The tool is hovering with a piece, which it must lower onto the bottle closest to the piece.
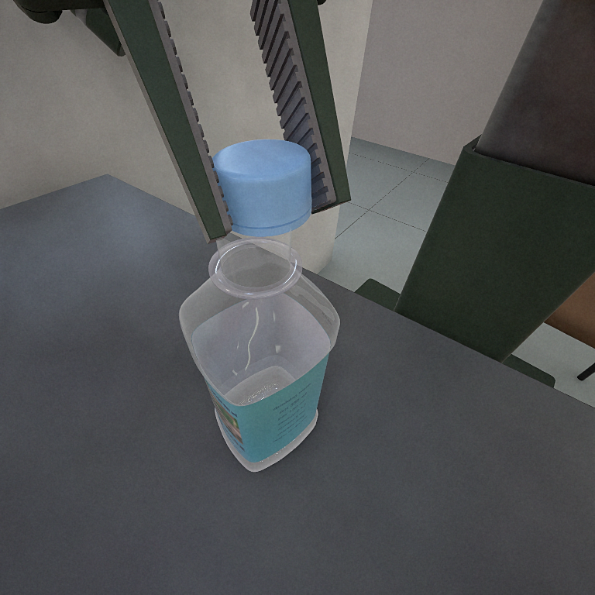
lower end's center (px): (266, 211)
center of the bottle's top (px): (256, 263)
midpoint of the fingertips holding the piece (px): (273, 214)
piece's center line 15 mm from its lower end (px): (261, 168)
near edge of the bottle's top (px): (257, 296)
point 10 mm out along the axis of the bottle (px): (254, 240)
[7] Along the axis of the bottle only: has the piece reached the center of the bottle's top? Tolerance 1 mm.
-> no
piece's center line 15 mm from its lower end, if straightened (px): (265, 168)
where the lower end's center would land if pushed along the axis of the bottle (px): (267, 245)
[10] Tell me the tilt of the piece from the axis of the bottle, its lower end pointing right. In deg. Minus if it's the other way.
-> 5
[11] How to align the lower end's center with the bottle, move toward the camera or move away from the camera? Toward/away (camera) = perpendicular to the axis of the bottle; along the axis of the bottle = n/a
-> toward
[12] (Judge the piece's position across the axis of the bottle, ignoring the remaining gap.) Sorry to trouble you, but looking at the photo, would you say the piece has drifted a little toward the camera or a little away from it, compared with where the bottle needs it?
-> away
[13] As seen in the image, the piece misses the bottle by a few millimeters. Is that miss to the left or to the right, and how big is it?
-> To the right, 4.7 mm
